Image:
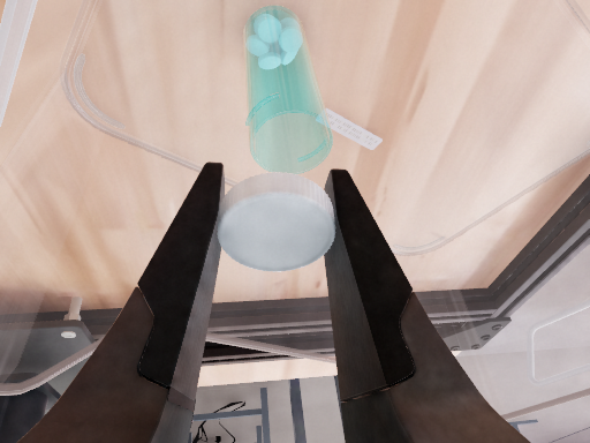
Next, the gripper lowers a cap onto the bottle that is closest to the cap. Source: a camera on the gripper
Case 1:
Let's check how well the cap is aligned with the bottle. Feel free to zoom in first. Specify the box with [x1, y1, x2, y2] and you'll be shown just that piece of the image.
[170, 60, 400, 290]
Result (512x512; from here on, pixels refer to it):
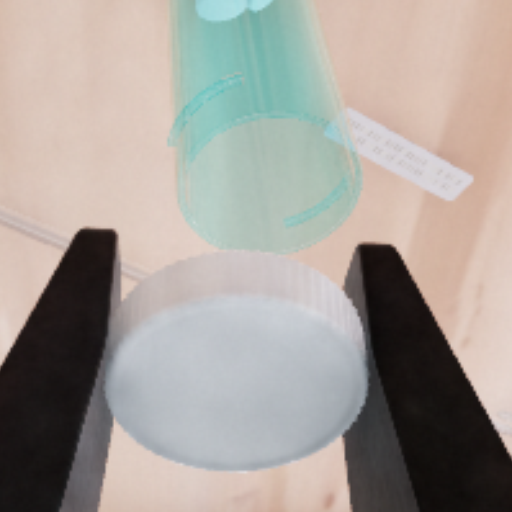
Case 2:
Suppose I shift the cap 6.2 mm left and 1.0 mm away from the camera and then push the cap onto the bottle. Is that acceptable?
Not yet. That move goes the wrong way. Swing the cap's tail end 3 degrees right and 5 degrees away from the camera, pivoting on its leading end. Move the cap 6.2 mm right and 1.0 mm away from the camera. Then slide it straight on.
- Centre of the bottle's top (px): (270, 190)
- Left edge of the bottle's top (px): (177, 203)
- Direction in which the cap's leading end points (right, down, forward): [-0.05, -0.72, 0.69]
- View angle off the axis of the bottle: 41 degrees
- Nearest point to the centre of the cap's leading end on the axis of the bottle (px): (296, 345)
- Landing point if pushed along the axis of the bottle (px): (219, 190)
